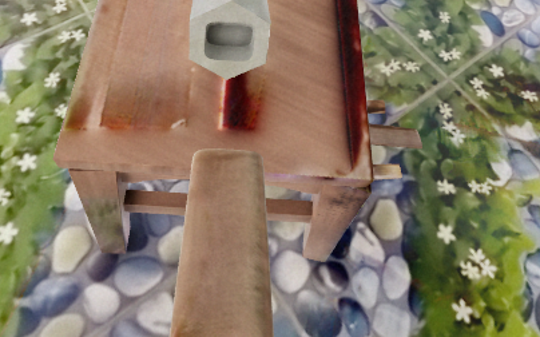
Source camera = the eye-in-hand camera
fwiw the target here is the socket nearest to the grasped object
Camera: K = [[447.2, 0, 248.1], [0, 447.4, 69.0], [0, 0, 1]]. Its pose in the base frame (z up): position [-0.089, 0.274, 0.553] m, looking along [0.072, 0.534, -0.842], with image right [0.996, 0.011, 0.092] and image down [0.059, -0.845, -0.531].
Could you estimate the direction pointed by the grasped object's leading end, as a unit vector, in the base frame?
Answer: [0.02, 0.90, -0.44]

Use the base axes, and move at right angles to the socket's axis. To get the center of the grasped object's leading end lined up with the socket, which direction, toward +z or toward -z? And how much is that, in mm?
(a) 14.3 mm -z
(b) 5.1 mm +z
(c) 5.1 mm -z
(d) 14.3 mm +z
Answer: b

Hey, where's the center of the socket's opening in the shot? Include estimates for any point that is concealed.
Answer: (229, 42)

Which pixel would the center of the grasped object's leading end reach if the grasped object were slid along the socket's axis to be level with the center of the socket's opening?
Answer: (229, 49)

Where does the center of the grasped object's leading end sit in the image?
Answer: (227, 167)

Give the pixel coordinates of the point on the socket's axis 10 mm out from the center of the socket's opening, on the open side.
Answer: (229, 49)

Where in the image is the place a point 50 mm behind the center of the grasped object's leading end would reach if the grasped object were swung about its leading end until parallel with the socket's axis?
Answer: (226, 273)

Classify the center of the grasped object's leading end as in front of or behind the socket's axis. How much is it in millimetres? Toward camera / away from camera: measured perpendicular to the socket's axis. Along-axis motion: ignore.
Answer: behind, 5.6 mm

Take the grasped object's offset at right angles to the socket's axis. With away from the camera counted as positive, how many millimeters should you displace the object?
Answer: -5.6 mm

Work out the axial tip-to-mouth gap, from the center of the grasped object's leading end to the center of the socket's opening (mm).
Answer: 103.5 mm

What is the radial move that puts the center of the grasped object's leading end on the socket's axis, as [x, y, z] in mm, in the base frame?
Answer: [-0.3, 2.5, 5.1]
